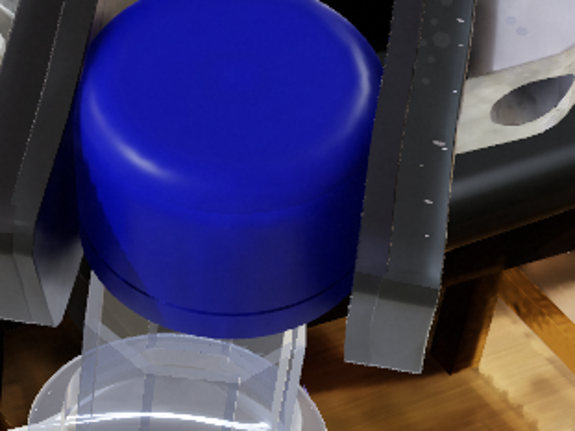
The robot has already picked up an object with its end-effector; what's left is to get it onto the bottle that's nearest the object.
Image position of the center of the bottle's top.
[198, 304]

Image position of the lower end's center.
[228, 220]

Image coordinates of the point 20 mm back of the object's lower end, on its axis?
[234, 79]

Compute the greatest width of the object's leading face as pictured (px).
299 px

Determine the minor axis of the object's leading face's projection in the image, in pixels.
231 px

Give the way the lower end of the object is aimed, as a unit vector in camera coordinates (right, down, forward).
[-0.09, 0.59, 0.81]

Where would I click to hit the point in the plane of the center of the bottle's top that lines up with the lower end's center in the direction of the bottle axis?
[215, 309]

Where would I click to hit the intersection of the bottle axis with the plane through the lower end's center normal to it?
[210, 214]

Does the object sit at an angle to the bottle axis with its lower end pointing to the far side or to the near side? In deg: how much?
far side, 13°

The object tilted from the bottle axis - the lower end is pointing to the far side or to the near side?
far side

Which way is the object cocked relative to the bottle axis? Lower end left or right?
right

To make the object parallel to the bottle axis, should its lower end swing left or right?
left

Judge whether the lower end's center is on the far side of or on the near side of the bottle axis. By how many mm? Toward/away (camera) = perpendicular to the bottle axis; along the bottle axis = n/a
near side, 1 mm

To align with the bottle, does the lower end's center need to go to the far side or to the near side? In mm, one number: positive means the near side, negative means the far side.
-1
